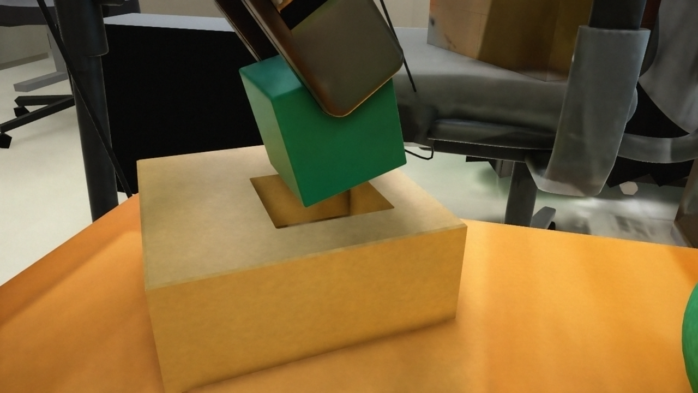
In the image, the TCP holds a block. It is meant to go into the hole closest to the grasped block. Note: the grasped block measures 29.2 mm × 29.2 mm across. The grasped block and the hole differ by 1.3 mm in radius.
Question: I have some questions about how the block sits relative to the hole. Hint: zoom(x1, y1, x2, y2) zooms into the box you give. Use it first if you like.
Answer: zoom(230, 0, 590, 360)
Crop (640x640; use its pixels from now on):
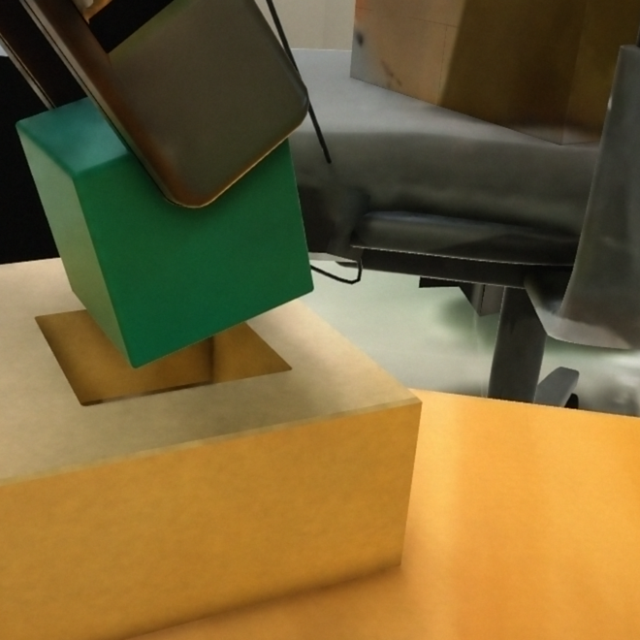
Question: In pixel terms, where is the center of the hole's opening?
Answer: [156, 341]
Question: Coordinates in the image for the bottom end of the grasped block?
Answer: [187, 292]
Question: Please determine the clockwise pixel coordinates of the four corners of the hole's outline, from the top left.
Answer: [33, 316], [213, 291], [294, 369], [81, 407]
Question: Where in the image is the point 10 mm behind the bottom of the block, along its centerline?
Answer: [172, 234]
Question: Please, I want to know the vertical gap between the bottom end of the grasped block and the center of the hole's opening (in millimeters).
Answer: 7 mm
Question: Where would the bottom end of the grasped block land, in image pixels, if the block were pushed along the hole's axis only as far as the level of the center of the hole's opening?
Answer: [187, 334]
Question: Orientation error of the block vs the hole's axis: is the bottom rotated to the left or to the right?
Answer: right
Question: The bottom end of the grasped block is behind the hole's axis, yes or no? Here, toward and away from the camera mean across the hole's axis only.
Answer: yes
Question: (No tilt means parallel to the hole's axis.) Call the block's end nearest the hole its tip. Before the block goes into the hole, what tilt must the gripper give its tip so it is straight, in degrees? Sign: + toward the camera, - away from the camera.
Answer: +6.8°
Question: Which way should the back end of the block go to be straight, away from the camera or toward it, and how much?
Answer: Away from the camera, 6.8 degrees.
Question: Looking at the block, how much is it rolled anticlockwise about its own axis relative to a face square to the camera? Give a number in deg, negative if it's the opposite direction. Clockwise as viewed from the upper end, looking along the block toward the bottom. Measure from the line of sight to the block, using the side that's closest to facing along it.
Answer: 16.7
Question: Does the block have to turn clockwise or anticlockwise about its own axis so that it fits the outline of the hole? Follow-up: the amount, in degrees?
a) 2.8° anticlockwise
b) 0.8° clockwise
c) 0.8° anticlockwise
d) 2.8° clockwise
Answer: d
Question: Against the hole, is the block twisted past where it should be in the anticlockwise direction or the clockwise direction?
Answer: anticlockwise
